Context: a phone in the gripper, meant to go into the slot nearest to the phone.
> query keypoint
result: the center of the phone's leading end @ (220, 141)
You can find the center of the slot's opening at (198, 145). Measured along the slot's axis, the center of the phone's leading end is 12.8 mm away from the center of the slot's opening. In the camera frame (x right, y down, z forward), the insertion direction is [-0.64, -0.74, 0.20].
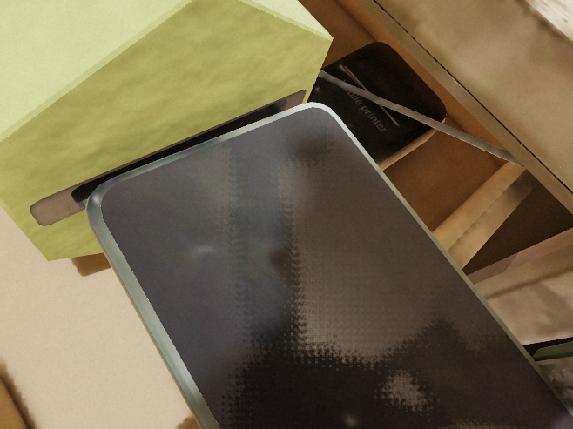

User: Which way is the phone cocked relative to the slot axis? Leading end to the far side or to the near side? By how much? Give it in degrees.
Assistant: Far side, 1 degree

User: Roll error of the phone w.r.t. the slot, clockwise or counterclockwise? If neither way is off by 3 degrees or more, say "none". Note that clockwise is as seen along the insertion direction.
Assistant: none

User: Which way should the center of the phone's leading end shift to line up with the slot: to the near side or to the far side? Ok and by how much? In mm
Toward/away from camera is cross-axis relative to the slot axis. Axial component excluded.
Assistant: Far side, 18.8 mm

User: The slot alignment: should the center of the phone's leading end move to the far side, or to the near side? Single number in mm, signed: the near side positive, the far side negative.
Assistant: -18.8

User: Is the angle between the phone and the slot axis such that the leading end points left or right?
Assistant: Right

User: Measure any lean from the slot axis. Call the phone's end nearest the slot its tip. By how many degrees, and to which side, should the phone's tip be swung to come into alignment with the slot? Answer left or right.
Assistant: 4 degrees, left

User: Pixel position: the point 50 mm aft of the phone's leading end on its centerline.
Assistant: (317, 281)

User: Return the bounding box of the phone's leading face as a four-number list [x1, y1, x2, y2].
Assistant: [90, 97, 313, 199]

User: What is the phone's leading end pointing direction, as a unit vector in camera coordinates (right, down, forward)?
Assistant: [-0.59, -0.77, 0.23]

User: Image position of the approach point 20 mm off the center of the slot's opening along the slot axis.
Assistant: (231, 188)

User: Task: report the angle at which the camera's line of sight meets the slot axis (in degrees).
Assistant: 62 degrees

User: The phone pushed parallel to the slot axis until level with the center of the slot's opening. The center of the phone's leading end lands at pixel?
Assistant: (195, 111)
